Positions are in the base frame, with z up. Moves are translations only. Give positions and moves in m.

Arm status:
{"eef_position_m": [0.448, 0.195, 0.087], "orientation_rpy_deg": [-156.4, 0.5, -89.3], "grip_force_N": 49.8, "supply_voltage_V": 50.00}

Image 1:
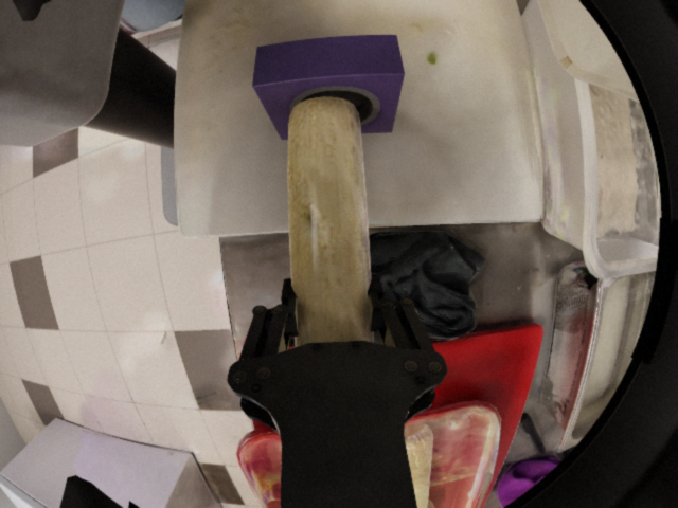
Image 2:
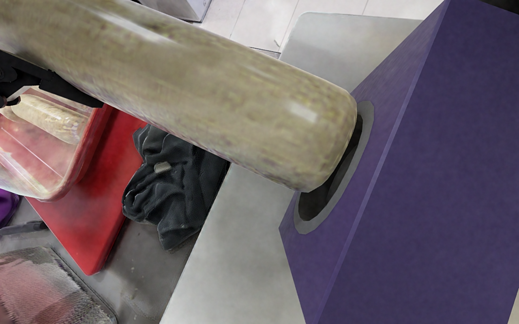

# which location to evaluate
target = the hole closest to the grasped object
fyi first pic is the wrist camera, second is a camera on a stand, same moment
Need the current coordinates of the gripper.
[0.448, 0.195, 0.087]

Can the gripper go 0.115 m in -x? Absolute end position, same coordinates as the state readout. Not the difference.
[0.333, 0.195, 0.087]
